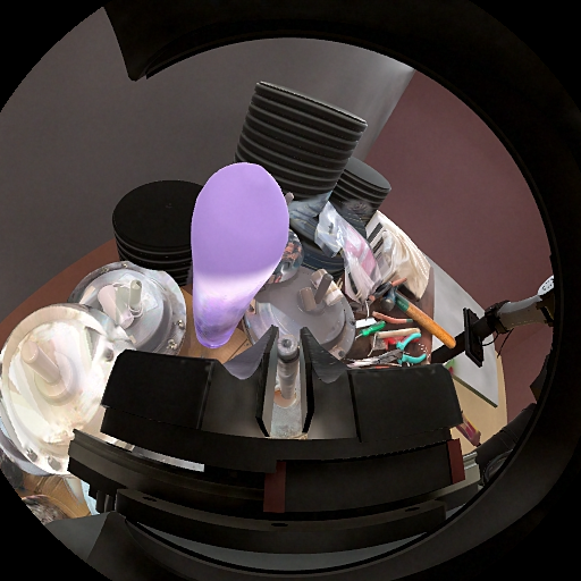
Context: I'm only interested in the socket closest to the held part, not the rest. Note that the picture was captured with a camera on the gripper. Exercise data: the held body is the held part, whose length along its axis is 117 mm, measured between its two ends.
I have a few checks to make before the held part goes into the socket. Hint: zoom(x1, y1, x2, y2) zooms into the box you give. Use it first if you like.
zoom(230, 330, 350, 450)
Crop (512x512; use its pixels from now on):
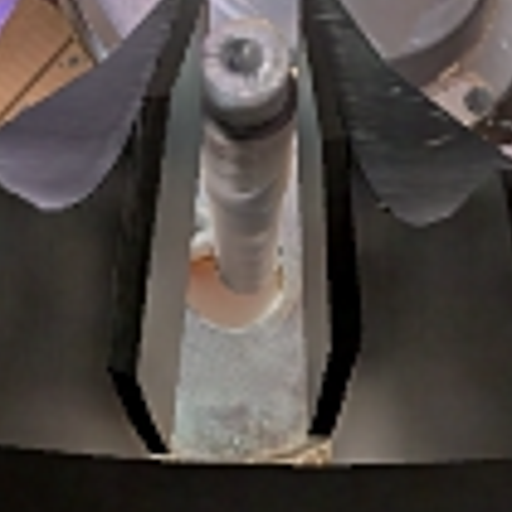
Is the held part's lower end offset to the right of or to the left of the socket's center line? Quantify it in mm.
0.0 mm
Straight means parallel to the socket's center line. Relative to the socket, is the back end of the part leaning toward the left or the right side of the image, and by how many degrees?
Toward the left side, 19 degrees
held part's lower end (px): (246, 266)
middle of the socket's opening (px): (232, 275)
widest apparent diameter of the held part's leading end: 60 px
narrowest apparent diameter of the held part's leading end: 55 px
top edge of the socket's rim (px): (232, 223)
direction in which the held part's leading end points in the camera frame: [-0.01, 0.63, 0.78]
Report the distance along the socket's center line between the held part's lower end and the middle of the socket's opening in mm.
Hard to tell at this size: probably 5 to 31 mm. A closer look would settle it.
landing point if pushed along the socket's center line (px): (232, 275)
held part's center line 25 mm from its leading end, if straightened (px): (285, 240)
